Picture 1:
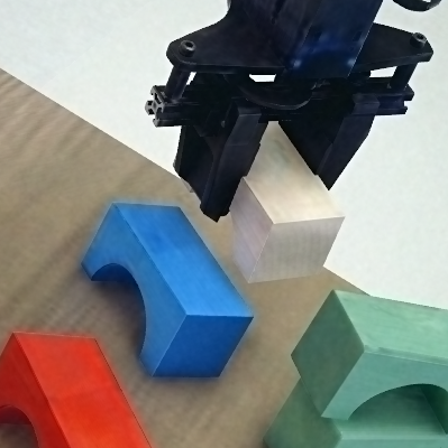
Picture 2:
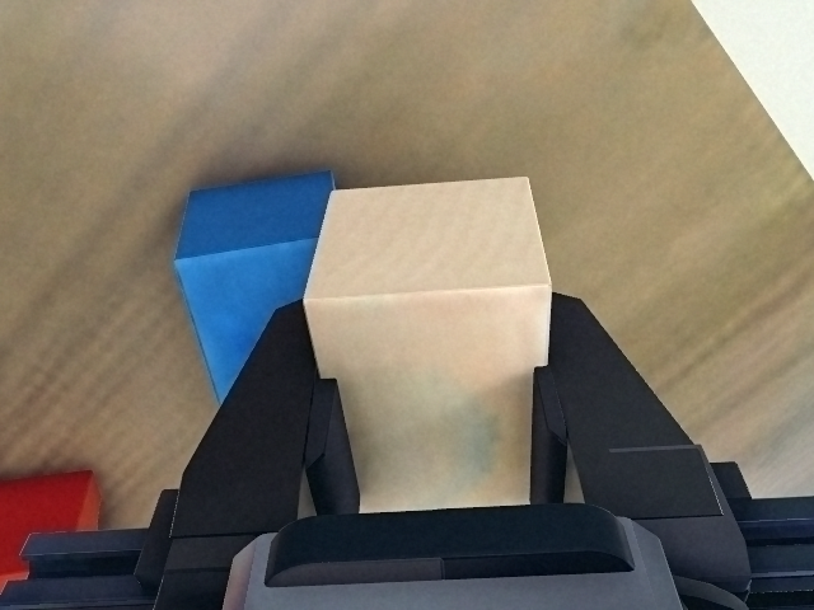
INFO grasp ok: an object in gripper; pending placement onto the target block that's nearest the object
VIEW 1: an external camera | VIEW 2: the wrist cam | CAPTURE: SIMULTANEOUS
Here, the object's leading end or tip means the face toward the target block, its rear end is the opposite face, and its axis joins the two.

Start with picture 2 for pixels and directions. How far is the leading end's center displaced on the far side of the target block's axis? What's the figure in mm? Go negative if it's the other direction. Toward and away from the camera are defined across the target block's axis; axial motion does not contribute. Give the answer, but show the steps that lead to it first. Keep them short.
Picture 2: leading end at (440, 336), target block at (289, 378)
Picture 1: leading end at (245, 219), target block at (182, 257)
Let g be the gap along the axis, d the offset away from picture 2's camera, and s the offset to the right in picture 2
s ≈ 28.9 mm
In picture 2 it looks -5.8 mm out along the axis: 0.63 g + 0.77 d - 0.13 s = -5.8
In picture 1 it looks 22.4 mm out along the axis: 0.87 g - 0.35 d + 0.36 s = 22.4
Solving: g = 9.6 mm, d = -10.5 mm
Final answer: -10.5
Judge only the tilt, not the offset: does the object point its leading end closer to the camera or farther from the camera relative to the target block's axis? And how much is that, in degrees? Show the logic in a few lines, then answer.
If it were straight, the object would be seen about 38° from end-on
It's seen about 40° from end-on
Its rear end leans 40 - 38 = 2° farther from the camera, so its leading end points closer to the camera
Final answer: 2° closer
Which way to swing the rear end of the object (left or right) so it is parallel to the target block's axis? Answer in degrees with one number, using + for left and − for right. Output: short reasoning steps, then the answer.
Leading end at (440, 336)
20 mm back along its center line: (442, 419)
If it were straight, that would be at (466, 411)
The difference has a component of 24.2 px left
At about 6.41 px/mm, that's 24.2 / 6.41 = 3.8 mm
Its rear end leans asin(3.8 / 20) = 11° that way, so its leading end points right
Final answer: -11
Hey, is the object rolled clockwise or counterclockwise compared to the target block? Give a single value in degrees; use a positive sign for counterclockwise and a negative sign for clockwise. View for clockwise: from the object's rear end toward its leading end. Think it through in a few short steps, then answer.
Across its leading end, its midline runs from (356, 341) to (525, 331)
Matched to the target block, that would run from (356, 340) to (525, 332)
So it's rolled about 0°
Final answer: 0
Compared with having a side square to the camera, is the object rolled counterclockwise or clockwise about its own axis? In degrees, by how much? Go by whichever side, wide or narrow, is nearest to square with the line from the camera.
2° counterclockwise
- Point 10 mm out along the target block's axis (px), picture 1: (195, 235)
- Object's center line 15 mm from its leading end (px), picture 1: (258, 187)
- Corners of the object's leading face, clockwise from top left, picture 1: (171, 165), (242, 158), (321, 275), (247, 284)
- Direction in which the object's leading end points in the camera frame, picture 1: [-0.28, 0.71, 0.65]
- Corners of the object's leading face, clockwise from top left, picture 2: (330, 189), (528, 174), (523, 447), (376, 454)
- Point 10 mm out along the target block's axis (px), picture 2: (291, 412)
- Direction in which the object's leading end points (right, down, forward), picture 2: [0.02, -0.61, 0.79]
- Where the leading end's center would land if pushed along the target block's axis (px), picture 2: (430, 307)
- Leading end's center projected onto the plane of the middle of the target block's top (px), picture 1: (233, 240)
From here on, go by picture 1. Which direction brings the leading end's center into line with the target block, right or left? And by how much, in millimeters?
12.4 mm left
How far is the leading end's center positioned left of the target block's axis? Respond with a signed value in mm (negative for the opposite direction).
-12.4
